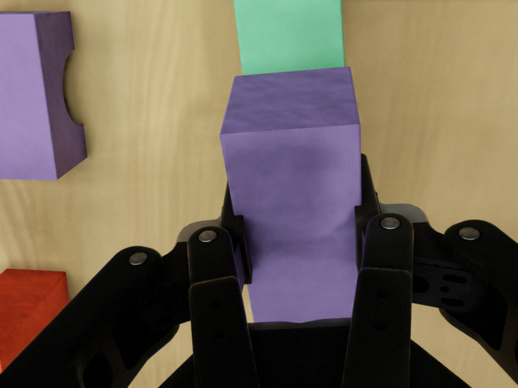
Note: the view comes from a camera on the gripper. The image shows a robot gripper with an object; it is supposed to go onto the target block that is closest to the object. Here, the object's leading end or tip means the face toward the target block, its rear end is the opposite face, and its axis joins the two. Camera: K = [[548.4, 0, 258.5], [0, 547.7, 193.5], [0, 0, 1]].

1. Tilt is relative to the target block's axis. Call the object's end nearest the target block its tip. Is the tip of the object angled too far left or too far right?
Too far left

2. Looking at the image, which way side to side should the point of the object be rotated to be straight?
Right

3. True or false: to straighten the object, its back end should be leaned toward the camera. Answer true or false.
true
